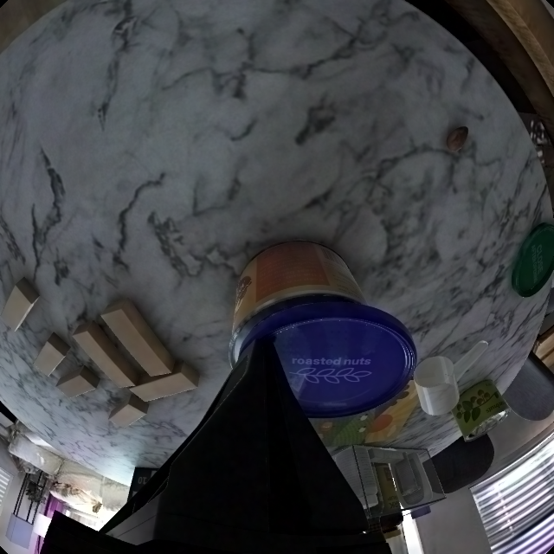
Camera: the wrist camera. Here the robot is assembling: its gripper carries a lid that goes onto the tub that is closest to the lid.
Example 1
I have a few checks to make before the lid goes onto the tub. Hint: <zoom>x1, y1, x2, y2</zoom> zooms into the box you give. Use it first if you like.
<zoom>140, 160, 470, 490</zoom>
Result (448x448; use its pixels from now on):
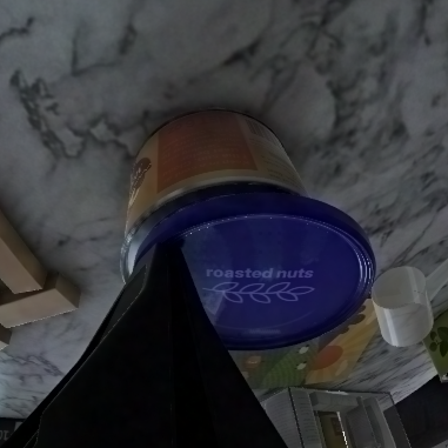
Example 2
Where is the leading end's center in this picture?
[254, 283]
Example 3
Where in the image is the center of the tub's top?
[228, 269]
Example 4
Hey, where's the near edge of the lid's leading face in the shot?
[237, 192]
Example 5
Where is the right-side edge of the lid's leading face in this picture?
[372, 265]
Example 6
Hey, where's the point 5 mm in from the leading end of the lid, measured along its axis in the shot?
[255, 294]
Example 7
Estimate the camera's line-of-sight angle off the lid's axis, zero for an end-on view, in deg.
54°
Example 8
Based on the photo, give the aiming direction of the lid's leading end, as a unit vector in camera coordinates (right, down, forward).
[0.08, -0.56, 0.82]
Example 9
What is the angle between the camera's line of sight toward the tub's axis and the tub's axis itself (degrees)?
49°
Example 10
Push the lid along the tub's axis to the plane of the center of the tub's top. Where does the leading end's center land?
[248, 258]
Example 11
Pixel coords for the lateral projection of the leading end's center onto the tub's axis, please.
[233, 294]
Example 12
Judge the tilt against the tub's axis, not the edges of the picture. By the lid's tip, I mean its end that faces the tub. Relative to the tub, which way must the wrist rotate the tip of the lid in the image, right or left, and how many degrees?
Left, 9 degrees
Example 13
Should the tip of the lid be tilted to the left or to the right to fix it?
The tip should be tilted to the left.
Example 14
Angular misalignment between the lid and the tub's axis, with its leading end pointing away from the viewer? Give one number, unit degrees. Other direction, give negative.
-2
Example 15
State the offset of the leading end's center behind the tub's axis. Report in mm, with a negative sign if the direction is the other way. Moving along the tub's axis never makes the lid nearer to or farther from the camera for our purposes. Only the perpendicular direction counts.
-3.7
